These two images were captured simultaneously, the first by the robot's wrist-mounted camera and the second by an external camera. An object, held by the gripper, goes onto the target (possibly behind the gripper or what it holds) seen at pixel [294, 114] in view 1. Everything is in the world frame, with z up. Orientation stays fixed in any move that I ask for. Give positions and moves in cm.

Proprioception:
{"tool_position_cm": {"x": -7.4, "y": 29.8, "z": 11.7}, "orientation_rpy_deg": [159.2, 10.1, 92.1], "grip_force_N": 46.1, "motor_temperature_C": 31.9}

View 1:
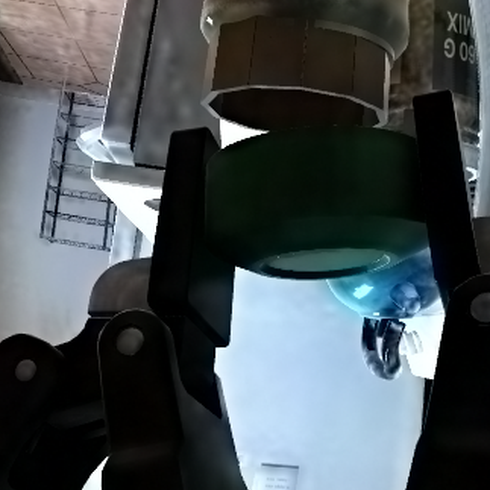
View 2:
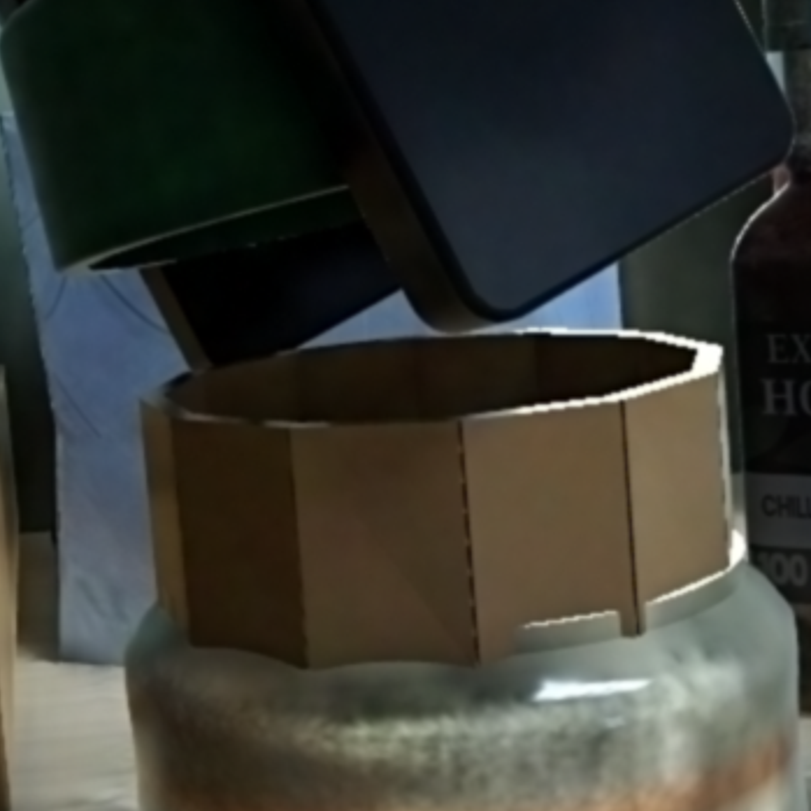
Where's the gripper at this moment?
{"x": -7.4, "y": 29.8, "z": 11.7}
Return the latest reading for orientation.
[159.2, 10.1, 92.1]
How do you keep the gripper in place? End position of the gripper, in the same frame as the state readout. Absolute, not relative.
{"x": -7.4, "y": 29.8, "z": 11.7}
